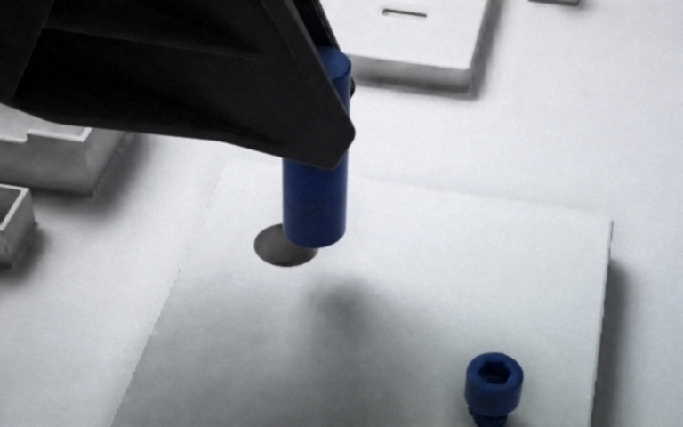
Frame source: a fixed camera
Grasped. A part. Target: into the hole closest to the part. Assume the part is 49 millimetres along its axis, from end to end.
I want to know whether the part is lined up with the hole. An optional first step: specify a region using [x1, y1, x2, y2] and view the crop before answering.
[210, 110, 430, 330]
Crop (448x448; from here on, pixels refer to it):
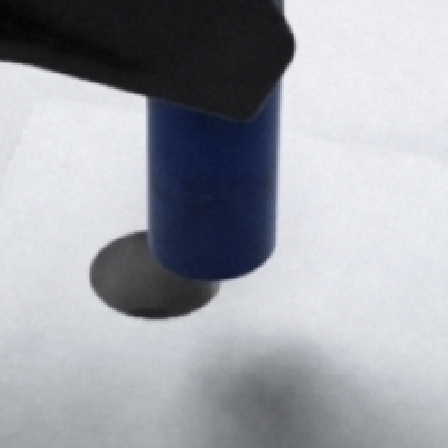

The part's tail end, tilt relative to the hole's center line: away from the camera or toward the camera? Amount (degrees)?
1° away

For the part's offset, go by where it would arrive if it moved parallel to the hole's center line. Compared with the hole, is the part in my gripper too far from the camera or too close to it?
It's too close to the camera.

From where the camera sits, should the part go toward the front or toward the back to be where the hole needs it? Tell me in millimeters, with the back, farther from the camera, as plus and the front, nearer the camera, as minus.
+9.2 mm
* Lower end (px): (212, 241)
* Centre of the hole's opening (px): (156, 273)
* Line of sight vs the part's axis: 49°
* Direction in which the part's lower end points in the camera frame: [-0.02, 0.77, 0.64]
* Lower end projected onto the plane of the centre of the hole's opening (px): (211, 323)
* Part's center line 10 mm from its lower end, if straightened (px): (212, 178)
